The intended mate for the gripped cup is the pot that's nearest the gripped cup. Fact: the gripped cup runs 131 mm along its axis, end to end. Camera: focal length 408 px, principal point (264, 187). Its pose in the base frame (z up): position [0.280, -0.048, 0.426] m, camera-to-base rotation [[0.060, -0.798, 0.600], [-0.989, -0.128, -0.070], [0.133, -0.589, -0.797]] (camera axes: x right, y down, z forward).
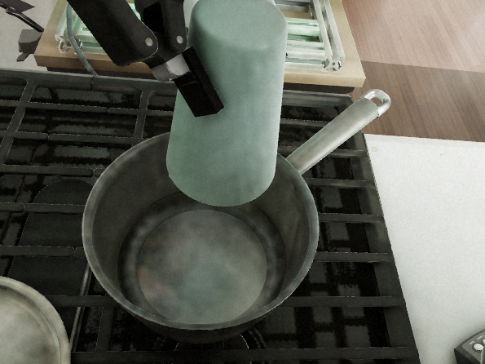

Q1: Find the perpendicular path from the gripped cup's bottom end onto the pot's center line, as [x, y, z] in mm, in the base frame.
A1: [-31.8, 7.4, 0.0]

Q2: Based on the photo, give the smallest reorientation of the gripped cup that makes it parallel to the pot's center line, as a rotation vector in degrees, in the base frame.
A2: [-2, 1, 0]

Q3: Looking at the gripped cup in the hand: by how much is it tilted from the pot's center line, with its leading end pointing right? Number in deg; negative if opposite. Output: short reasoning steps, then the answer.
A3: Leading end at (221, 161)
50 mm back along its center line: (227, 117)
If it were straight, that would be at (225, 117)
The difference has a component of 2.3 px right
At about 1.39 px/mm, that's 2.3 / 1.39 = 1.7 mm
Its back end leans asin(1.7 / 50) = 2° that way, so its leading end points left
=> -2

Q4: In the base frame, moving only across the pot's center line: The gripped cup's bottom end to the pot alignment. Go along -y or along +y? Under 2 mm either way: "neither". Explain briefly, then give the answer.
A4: Move right ≈ -10.1 mm, along [0.09, -1.00, 0.00]
Move to the far side ≈ -31.0 mm, along [1.00, 0.09, 0.00]
y: -10.1 × -1.0 + -31.0 × 0.09 = 7.3 mm
=> +y

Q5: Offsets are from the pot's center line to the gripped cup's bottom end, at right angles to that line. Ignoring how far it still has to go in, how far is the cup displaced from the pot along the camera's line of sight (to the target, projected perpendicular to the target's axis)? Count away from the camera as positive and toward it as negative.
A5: +31.0 mm

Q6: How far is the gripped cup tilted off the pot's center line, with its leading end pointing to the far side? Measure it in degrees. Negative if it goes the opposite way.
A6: 1
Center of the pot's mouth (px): (206, 213)
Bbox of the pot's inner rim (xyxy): [87, 132, 314, 326]
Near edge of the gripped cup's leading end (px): (219, 207)
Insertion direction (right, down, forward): [-0.13, 0.59, 0.80]
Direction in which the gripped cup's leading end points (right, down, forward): [-0.17, 0.58, 0.80]
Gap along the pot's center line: 32.1 mm
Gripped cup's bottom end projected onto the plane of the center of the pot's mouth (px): (219, 184)
